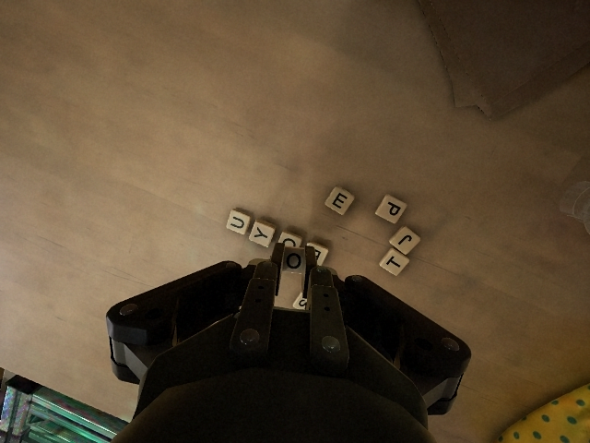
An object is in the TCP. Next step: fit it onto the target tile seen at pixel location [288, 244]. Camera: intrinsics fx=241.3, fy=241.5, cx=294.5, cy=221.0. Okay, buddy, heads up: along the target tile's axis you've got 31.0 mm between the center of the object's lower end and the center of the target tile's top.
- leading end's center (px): (293, 259)
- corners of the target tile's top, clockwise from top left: (282, 230), (302, 239), (294, 257), (274, 249)
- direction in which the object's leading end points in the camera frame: [0.05, -0.11, 0.99]
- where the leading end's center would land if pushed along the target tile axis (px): (297, 244)
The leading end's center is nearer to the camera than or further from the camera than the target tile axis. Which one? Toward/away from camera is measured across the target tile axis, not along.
nearer
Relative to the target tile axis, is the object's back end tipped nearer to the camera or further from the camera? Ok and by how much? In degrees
Can't tell exactly from this view: probably between 14.0° nearer and 15.0° further. A closer look or another angle would help.
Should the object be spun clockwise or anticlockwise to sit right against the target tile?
clockwise
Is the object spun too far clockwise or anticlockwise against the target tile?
anticlockwise
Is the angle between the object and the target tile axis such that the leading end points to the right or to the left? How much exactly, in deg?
Hard to tell from this view: probably between 20.0° left and 10.0° right. A closer look or another angle would help.
